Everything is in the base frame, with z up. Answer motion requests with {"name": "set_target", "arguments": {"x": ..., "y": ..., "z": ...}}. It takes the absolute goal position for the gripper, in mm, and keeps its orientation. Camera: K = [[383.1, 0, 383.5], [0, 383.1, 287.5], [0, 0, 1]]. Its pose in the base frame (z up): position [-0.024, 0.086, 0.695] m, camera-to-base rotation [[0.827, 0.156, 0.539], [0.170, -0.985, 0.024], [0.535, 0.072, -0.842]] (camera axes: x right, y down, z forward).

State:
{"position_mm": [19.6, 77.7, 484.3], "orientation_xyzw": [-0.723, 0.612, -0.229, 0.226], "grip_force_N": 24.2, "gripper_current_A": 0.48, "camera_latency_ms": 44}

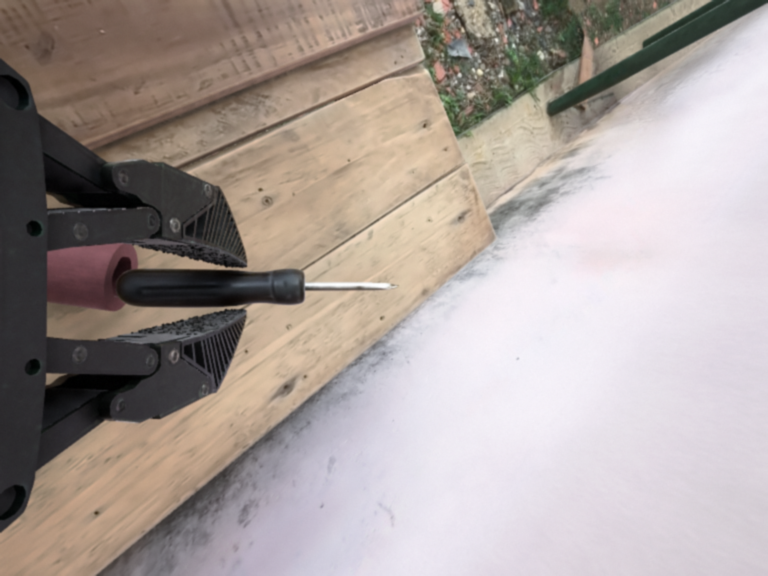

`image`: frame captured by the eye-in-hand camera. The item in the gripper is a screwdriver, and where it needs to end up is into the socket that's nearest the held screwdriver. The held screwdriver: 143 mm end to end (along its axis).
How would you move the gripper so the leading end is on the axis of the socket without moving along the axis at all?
{"name": "set_target", "arguments": {"x": 23.0, "y": 82.5, "z": 475.1}}
